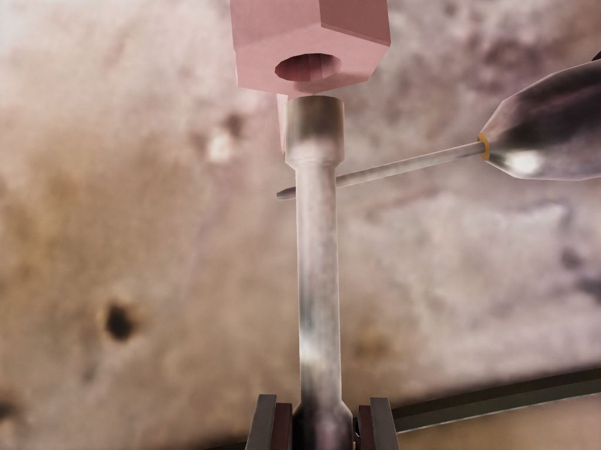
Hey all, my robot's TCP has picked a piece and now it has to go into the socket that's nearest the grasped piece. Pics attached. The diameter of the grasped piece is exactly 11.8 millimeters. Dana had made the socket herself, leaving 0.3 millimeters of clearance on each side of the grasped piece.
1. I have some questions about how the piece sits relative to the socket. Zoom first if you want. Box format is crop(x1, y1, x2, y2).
crop(80, 0, 450, 370)
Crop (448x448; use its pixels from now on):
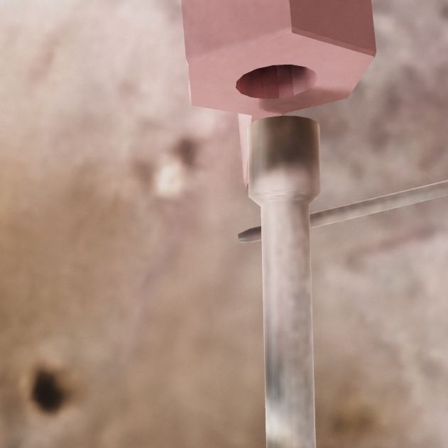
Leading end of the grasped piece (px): (283, 127)
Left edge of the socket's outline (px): (235, 87)
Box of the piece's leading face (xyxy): [247, 115, 319, 138]
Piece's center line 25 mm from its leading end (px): (286, 278)
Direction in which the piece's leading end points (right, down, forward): [-0.02, -1.00, 0.04]
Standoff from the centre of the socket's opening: 0.005 m
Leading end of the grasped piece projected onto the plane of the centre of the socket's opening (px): (280, 100)
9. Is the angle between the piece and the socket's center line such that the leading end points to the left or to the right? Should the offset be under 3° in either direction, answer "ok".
Right
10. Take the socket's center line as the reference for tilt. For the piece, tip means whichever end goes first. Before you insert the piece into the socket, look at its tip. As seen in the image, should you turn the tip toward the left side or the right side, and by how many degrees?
The left side, 4 degrees
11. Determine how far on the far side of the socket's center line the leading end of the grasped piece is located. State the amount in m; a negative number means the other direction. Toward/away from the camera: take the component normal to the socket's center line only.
0.007
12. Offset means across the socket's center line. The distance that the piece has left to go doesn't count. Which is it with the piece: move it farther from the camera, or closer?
Move it closer to the camera, 7 mm.
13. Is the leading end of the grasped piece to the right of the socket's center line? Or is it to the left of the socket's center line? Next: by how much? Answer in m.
0.000 m
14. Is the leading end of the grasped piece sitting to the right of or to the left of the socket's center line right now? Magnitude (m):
0.000 m
